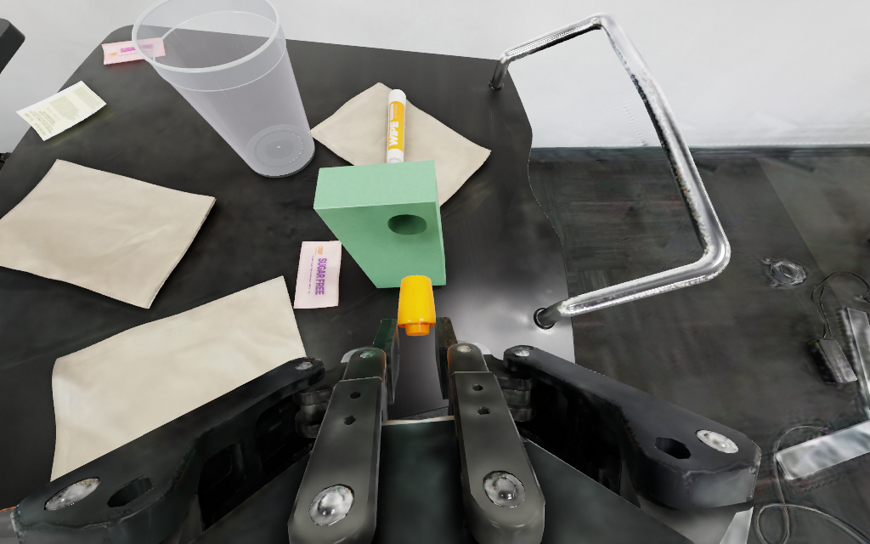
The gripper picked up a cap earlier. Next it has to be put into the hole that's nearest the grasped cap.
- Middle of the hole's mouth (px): (407, 225)
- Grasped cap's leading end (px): (416, 279)
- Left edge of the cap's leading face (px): (401, 280)
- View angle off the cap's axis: 70.6°
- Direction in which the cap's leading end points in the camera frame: [-0.04, -0.93, 0.36]
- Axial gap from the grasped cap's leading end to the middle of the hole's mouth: 29.5 mm
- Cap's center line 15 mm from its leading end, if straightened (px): (416, 308)
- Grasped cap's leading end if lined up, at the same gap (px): (406, 277)
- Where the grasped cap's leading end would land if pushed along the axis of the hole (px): (416, 229)
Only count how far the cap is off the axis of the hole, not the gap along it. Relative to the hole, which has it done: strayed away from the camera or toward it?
away
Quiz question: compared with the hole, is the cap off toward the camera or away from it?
Away from it
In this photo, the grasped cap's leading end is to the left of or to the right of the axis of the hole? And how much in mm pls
Right, 4.6 mm
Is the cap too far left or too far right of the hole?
right
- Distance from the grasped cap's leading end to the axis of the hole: 6.0 mm
